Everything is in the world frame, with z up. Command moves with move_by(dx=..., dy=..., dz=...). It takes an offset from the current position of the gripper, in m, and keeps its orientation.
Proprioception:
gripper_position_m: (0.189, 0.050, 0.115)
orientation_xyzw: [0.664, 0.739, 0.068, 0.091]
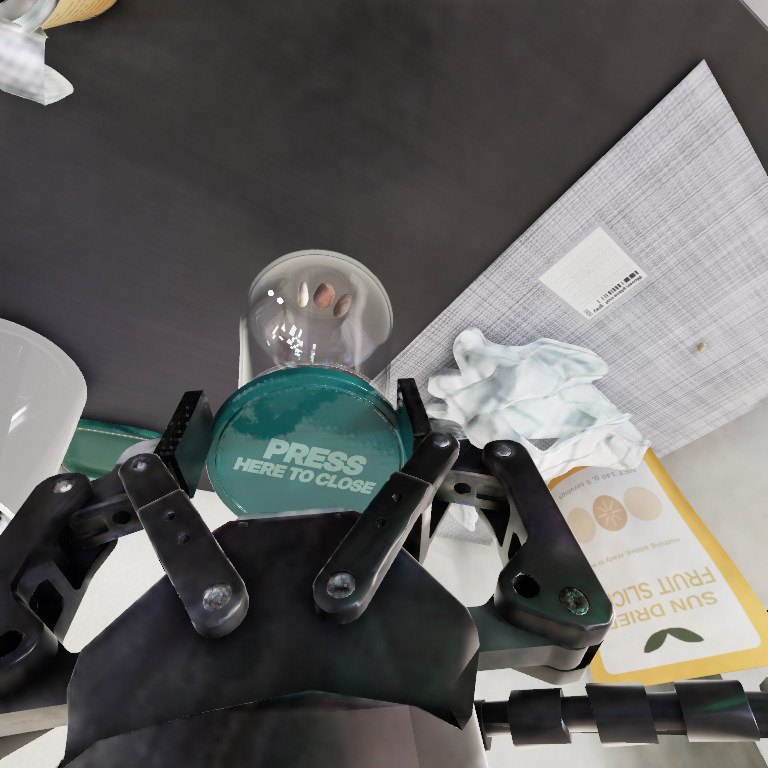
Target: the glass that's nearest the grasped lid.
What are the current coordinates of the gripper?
(0.189, 0.050, 0.115)
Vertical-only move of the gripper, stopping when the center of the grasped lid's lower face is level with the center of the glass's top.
move_by(dx=0.000, dy=0.000, dz=-0.024)
